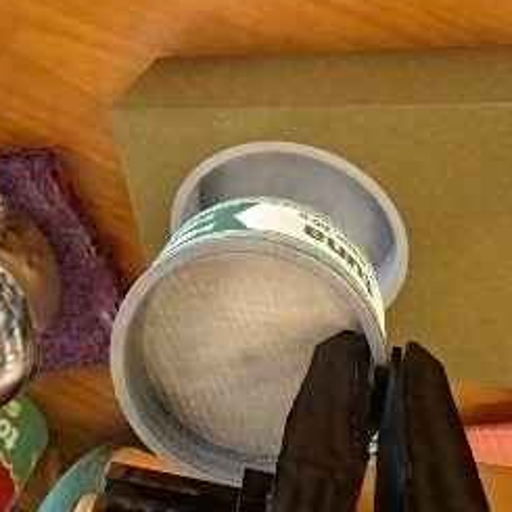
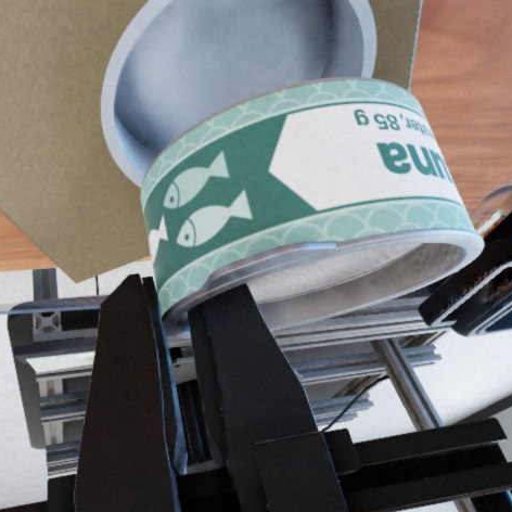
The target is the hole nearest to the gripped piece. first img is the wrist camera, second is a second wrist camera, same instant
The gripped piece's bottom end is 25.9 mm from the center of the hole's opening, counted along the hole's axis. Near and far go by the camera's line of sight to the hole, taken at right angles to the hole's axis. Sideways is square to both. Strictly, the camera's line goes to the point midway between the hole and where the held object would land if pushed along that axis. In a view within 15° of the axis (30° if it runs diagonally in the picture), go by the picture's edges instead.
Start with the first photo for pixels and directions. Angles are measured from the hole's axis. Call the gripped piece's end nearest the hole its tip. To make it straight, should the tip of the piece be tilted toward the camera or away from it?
The tip should be tilted 16° toward the camera.
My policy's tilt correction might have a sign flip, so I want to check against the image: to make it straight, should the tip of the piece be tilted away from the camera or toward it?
The tip should be tilted toward the camera.
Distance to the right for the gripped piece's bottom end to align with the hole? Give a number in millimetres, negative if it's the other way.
0.4
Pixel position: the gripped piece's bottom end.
[265, 306]
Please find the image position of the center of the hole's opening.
[285, 247]
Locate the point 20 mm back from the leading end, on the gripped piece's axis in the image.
[254, 346]
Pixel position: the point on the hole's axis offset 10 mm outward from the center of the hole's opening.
[279, 268]
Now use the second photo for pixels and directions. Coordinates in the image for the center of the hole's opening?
[239, 107]
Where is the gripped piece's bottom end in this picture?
[273, 172]
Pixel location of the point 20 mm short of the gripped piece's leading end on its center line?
[296, 249]
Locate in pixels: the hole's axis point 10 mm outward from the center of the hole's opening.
[250, 130]
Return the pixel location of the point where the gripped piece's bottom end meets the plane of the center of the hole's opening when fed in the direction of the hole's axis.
[241, 107]
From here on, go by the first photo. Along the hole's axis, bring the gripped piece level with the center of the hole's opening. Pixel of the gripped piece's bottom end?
[284, 246]
